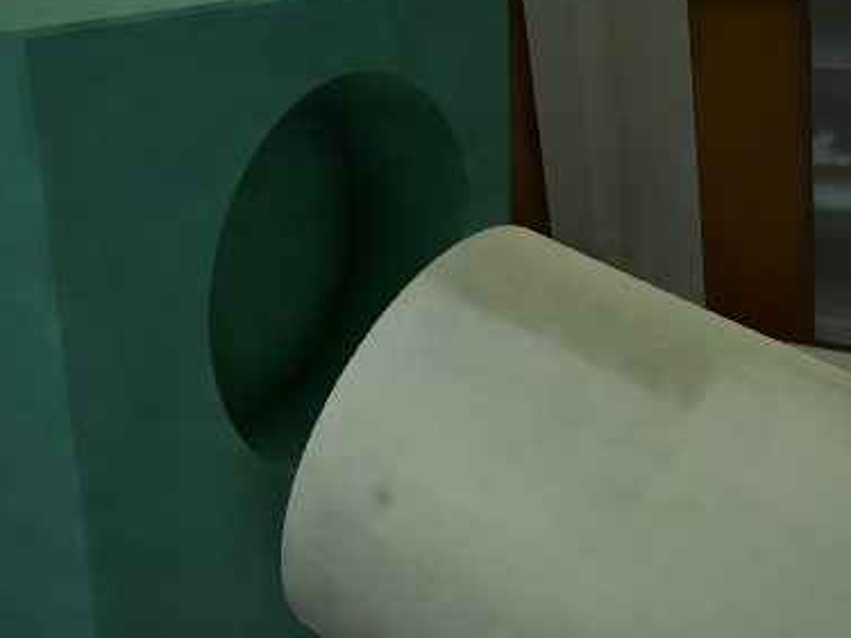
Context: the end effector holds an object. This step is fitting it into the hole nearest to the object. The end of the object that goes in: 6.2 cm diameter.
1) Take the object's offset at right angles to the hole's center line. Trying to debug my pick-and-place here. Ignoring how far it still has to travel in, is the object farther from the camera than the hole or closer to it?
Closer
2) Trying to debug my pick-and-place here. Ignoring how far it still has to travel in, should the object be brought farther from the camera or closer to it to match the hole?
Farther
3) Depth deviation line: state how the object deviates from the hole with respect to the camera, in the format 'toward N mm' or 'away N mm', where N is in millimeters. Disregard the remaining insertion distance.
toward 2 mm
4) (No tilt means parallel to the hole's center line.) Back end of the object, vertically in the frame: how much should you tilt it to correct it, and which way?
12°, up
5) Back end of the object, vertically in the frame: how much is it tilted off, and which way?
12°, down
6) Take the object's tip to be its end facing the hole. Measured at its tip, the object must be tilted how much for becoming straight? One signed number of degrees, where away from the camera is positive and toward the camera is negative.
+6°
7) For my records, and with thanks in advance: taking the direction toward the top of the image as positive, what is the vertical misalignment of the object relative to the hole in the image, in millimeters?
-19 mm
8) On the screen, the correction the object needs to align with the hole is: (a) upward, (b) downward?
(a) upward
